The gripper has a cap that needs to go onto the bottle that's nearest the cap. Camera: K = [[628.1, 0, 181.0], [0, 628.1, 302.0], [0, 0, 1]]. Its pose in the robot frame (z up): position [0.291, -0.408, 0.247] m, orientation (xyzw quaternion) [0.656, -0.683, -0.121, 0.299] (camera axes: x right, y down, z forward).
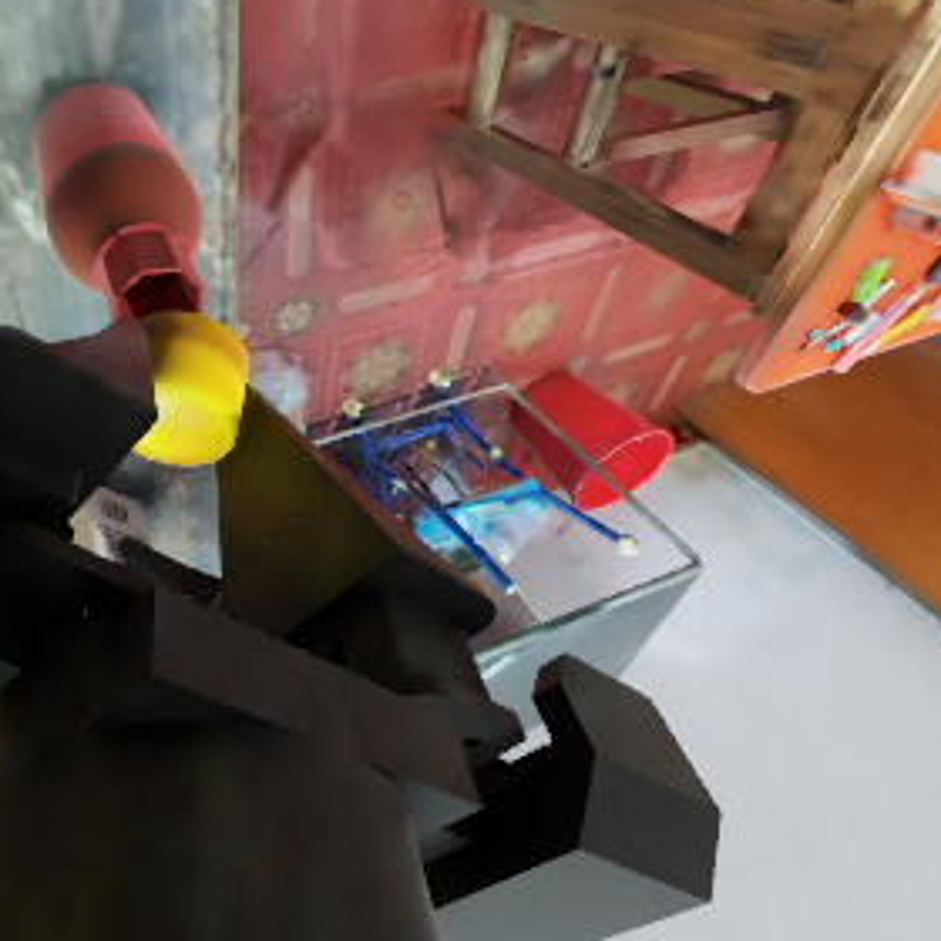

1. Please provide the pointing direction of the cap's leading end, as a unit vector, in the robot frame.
[0.19, -0.42, -0.89]
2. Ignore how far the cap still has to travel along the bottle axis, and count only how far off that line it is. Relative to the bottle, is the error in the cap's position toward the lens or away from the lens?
Away from the lens
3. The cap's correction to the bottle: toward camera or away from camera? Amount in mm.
Toward camera, 3.4 mm.
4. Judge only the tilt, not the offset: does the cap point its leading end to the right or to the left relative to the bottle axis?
right
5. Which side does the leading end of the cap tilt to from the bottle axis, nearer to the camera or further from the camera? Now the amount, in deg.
nearer, 2°
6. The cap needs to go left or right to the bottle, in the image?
Left
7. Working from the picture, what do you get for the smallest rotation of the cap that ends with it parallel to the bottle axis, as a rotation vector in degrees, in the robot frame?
[25, 11, 0]
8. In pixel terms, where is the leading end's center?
(187, 349)
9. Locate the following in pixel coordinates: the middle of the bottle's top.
(159, 308)
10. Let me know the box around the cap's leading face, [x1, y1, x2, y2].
[128, 306, 247, 387]
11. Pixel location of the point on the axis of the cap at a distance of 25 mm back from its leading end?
(167, 426)
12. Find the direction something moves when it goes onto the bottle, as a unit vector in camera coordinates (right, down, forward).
[-0.25, -0.56, 0.79]
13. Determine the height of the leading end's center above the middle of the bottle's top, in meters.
0.0177 m
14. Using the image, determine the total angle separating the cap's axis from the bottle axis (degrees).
28°
